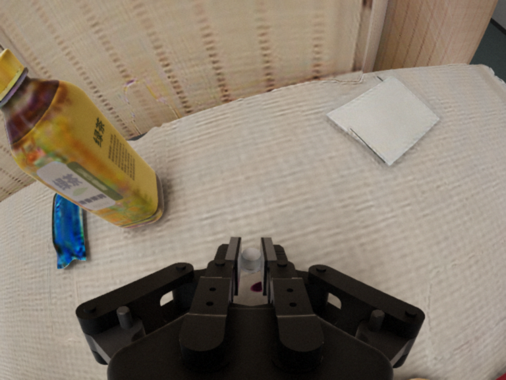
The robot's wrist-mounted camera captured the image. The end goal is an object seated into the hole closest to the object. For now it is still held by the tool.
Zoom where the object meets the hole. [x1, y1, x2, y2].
[210, 230, 310, 330]
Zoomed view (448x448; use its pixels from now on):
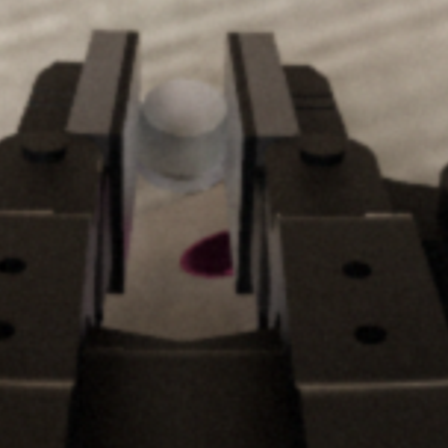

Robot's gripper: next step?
Swing the object's rear end 11 deg to the left and 27 deg away from the viewer, pivoting on its leading end. Shift the object 4.1 mm to the right and 2.0 mm away from the viewer. Then push it straight in.

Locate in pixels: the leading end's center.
x=182, y=158

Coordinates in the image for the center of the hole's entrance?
x=234, y=251

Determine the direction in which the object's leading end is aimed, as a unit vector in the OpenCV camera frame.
[-0.02, 0.88, 0.47]

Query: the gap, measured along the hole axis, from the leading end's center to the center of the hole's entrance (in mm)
17.7 mm

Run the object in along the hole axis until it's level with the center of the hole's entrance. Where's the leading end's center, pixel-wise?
x=209, y=262
